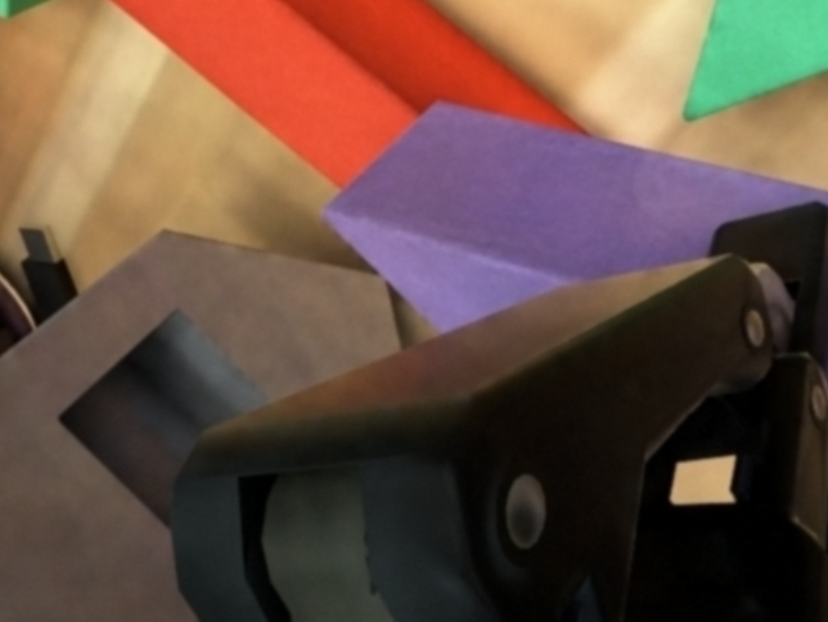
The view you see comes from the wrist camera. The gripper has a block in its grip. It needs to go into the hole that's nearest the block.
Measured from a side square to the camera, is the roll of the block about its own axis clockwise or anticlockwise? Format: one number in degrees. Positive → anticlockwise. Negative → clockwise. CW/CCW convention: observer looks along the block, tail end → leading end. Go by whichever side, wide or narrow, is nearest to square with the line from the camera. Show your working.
Across its leading end, its midline runs from (380, 154) to (633, 408)
Square to the camera, that would run from (419, 129) to (604, 447)
So it's rolled about 18° anticlockwise
=> 18
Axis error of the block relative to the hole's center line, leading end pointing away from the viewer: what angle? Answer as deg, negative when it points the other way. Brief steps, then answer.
If it were straight, the block would be seen about 47° from end-on
It's seen about 37° from end-on
Its tail end leans 47 - 37 = 10° toward the viewer, so its leading end points away from the viewer
=> 10
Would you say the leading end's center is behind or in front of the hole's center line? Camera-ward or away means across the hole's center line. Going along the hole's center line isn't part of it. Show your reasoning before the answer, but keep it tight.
Leading end at (509, 283), hole at (227, 463)
Gap along the axis ≈ 108.4 mm
Pushed straight in, it lands at (242, 452)
Its miss has a component of 18.1 px away from the viewer
Scale that way ≈ 3.95 px/mm
Offset = 18.1 / 3.95 = 4.6 mm
=> Behind
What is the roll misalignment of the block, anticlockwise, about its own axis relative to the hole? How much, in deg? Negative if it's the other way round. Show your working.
Across its leading end, its midline runs from (380, 154) to (633, 408)
Matched to the hole, that would run from (379, 154) to (634, 407)
So it's rolled about 0°
=> 0
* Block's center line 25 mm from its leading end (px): (577, 239)
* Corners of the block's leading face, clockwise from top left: (315, 214), (435, 103), (668, 340), (593, 488)
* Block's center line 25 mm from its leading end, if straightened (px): (591, 230)
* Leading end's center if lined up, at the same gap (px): (496, 293)
